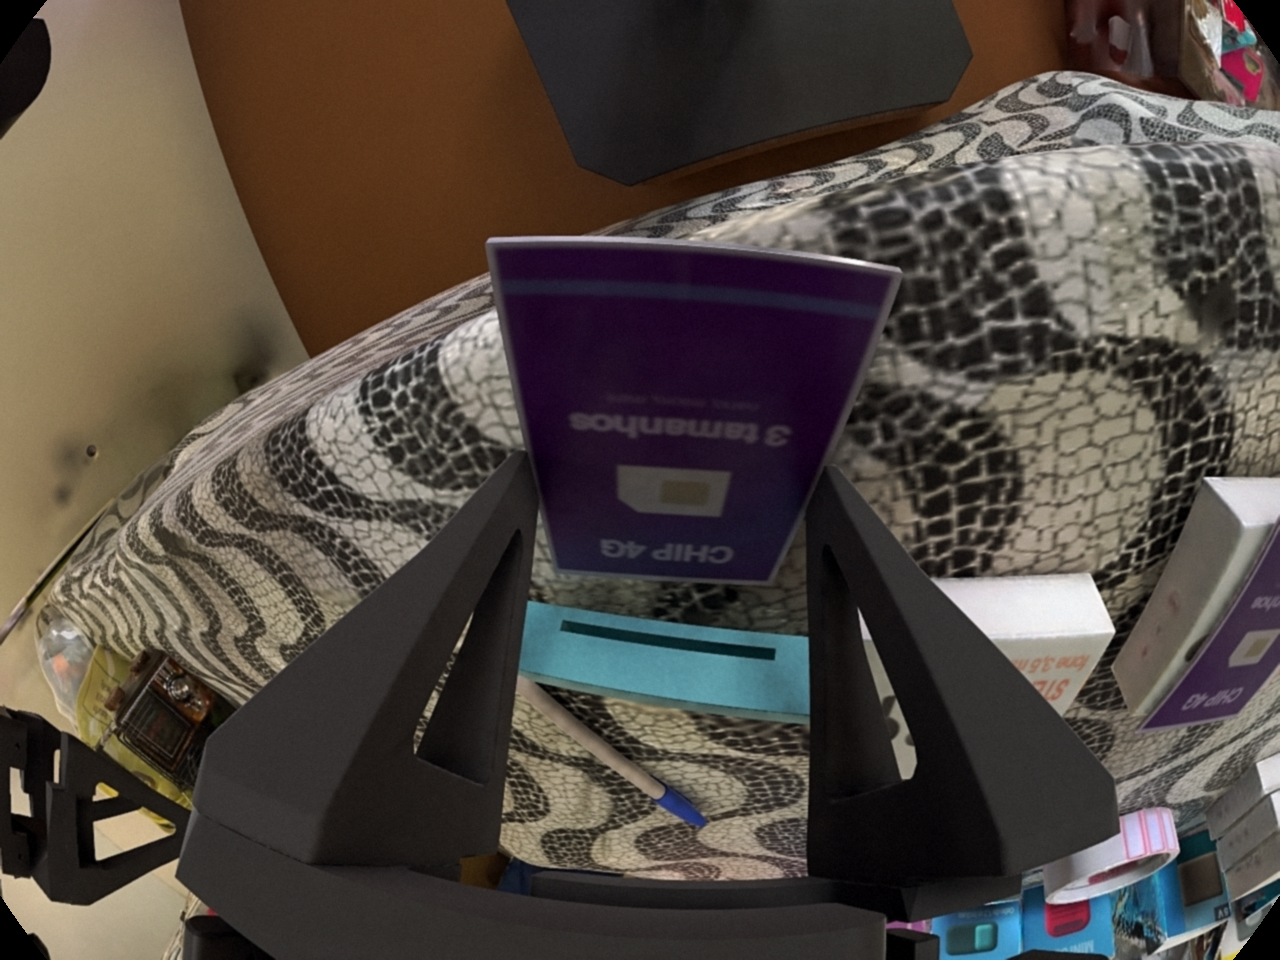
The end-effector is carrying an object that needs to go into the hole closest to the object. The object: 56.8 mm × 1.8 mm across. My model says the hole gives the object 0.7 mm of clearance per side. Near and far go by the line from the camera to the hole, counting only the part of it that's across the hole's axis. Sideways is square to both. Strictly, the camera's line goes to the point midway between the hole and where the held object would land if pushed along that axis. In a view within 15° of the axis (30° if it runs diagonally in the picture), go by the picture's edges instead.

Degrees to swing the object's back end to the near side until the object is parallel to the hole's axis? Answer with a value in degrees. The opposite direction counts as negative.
1
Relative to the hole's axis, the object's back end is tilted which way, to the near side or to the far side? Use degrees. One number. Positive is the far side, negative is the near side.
1
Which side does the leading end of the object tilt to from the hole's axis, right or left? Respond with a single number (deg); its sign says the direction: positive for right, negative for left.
-14
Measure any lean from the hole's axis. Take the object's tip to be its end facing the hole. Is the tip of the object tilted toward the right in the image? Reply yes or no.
no
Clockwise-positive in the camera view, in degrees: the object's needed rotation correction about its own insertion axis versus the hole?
8°
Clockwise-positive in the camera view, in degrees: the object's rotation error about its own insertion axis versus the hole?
-8°
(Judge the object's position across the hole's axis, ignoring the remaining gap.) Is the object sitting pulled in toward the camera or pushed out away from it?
Pushed out away from the camera, 13.6 mm.
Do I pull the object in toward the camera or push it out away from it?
Pull it in toward the camera, 13.6 mm.
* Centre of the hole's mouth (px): (663, 641)
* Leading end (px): (663, 577)
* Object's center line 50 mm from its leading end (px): (678, 451)
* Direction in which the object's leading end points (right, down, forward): [-0.02, 0.61, 0.79]
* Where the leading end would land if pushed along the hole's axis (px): (667, 586)
